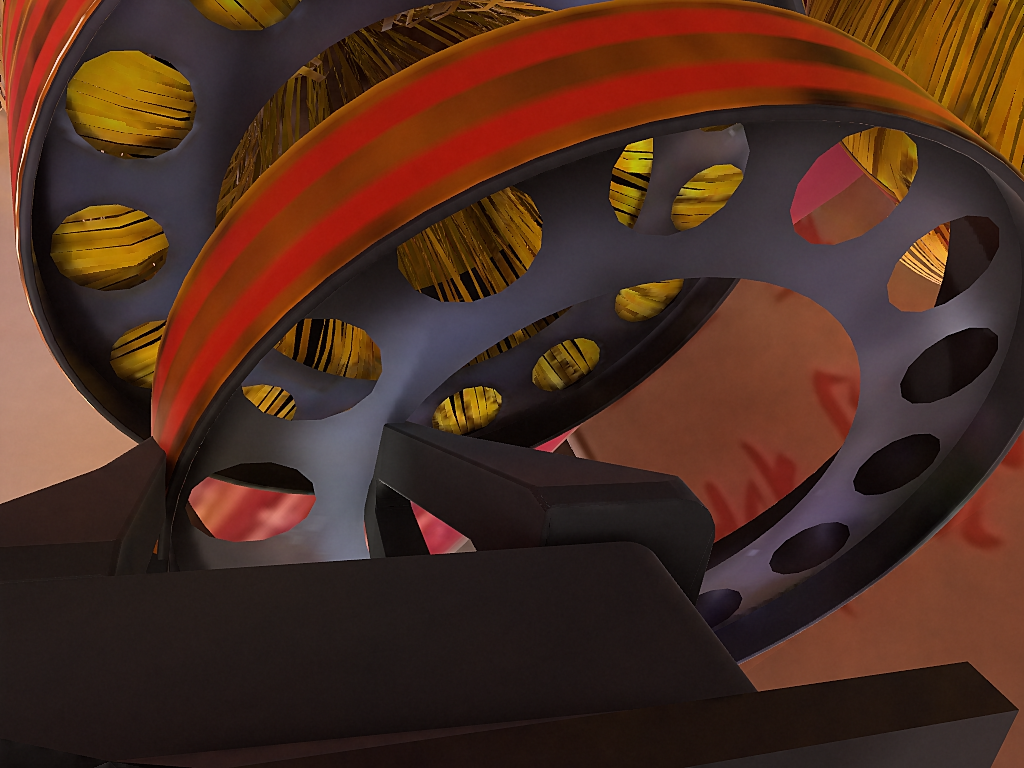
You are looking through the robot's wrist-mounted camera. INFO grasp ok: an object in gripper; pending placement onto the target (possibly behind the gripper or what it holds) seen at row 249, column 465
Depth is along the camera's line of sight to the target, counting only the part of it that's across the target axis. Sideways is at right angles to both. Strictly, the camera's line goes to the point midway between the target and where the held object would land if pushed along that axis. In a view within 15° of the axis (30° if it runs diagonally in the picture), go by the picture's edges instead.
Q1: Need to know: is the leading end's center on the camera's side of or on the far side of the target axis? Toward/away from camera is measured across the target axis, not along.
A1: far side

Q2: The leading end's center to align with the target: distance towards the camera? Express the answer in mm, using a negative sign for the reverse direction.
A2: 21

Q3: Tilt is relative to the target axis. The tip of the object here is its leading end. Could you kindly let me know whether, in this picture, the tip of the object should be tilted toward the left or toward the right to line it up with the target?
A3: The tip should be tilted toward the left.

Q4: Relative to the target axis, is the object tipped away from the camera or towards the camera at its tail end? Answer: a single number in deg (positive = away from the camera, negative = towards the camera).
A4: -6

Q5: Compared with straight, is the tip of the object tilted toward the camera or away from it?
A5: The tip is tilted 6° away from the camera.

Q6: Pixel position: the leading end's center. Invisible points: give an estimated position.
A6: x=582, y=399

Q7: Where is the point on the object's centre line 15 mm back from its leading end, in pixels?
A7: x=607, y=453

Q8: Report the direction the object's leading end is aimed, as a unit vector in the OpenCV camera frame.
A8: [-0.27, -0.70, 0.67]

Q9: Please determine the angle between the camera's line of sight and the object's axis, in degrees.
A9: 51 degrees

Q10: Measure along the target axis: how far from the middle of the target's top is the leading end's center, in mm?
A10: 33 mm

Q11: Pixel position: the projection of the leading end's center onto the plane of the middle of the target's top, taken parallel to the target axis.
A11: x=522, y=293
